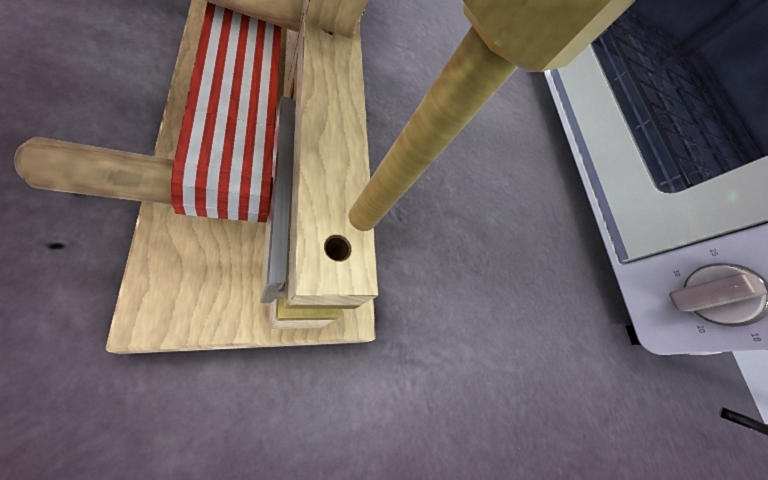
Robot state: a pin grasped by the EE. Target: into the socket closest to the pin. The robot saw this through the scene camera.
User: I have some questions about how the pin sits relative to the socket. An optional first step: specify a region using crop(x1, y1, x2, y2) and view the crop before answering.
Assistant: crop(240, 120, 450, 330)
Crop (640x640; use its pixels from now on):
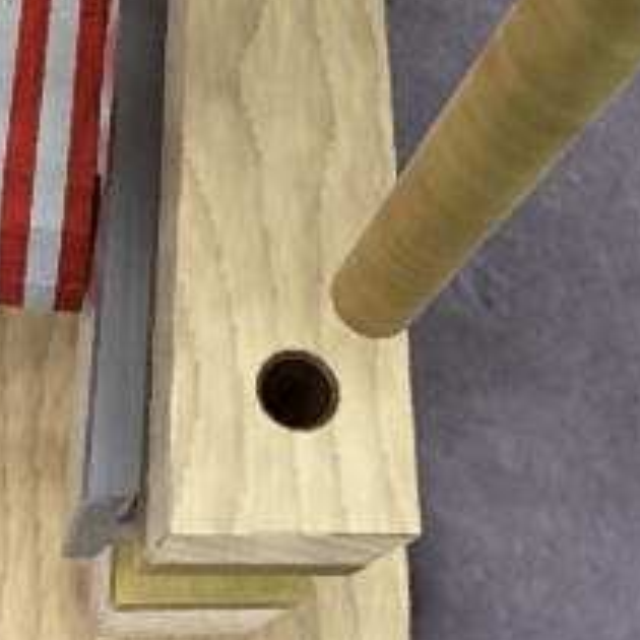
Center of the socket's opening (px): (299, 389)
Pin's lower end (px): (366, 306)
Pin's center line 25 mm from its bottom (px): (545, 76)
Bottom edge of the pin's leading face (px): (365, 346)
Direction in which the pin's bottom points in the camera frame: [-0.39, 0.37, 0.84]
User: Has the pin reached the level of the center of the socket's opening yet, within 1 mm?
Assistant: No
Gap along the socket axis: 21.5 mm
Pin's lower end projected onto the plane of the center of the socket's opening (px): (281, 410)
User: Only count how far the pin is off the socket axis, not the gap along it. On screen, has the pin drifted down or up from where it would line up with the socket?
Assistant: Down
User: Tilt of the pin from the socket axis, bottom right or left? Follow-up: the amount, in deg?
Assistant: Right, 1 degree
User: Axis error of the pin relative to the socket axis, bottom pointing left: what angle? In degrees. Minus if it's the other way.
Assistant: -1
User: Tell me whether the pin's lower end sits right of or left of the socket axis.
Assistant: Left
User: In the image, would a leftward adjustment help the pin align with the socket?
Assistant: No
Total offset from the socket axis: 2.7 mm
